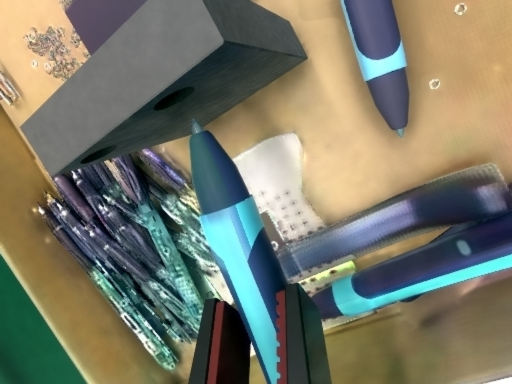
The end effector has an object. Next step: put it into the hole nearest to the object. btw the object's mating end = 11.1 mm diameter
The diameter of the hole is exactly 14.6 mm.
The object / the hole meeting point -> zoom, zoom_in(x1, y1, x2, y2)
zoom_in(120, 90, 280, 250)
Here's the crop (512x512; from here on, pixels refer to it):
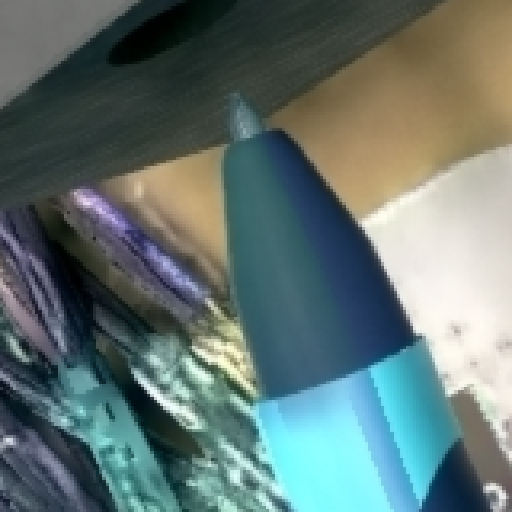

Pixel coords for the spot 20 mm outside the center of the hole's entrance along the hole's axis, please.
(274, 206)

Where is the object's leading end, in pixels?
(235, 93)

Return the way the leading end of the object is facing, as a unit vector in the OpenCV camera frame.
[-0.33, -0.94, -0.11]

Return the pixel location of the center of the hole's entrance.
(173, 28)

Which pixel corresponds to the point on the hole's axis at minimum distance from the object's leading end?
(210, 93)

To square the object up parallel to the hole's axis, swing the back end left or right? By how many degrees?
Right, 9.5 degrees

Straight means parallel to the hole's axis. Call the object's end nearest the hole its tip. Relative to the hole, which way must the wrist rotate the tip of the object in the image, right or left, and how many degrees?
Left, 9.5 degrees

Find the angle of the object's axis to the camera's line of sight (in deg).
81.3 degrees

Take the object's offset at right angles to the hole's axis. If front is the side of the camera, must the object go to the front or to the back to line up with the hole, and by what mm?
To the front, 6.8 mm.

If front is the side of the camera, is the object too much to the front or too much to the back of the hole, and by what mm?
Too much to the back, 6.8 mm.

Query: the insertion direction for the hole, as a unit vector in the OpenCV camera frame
[-0.48, -0.87, -0.11]

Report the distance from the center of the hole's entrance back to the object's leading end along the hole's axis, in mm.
7.3 mm

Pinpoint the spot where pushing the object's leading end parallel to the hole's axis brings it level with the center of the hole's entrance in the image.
(200, 32)

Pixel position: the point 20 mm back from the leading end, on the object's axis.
(300, 270)

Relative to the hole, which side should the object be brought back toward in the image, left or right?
Left

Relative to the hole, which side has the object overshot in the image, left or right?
Right
